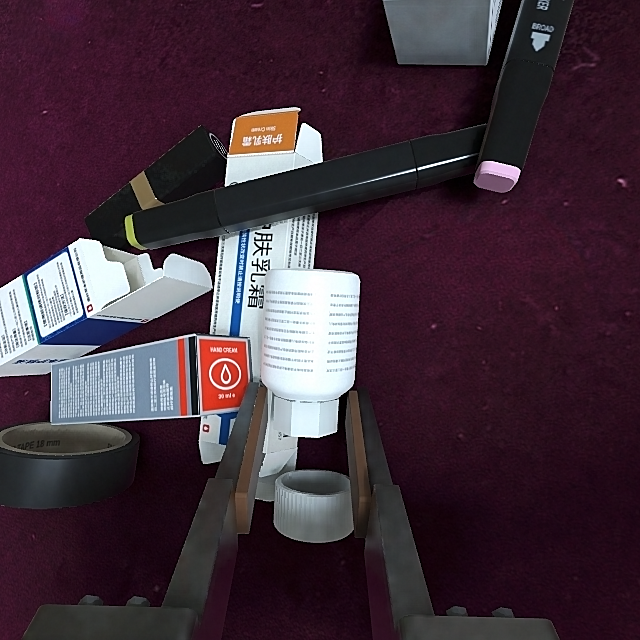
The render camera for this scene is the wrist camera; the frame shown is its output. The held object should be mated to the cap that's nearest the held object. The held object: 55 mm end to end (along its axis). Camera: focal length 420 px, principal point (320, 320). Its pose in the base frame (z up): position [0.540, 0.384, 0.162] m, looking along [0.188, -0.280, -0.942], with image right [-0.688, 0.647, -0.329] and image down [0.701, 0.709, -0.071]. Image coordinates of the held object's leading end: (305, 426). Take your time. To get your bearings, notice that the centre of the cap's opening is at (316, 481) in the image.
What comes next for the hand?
Tilt the held object's tail end 7° away from the camera, pivoting on its leading end. Move the held object 4.8 mm right and 2.1 mm away from the camera. Then push it straight in.
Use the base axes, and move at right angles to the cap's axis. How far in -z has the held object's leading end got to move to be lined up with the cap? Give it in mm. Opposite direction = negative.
3.7
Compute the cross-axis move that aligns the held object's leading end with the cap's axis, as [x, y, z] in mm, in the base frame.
[-2.7, 2.8, -3.7]
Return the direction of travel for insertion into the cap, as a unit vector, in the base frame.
[0.72, 0.69, 0.00]
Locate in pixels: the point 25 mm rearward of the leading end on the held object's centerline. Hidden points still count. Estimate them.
(308, 357)
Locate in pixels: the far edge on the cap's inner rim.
(316, 470)
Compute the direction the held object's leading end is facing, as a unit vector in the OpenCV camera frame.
[-0.05, 1.00, 0.07]
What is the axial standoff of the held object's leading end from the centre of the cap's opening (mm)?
19.7
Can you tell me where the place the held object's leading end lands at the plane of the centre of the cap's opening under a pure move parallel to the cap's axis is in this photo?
(302, 482)
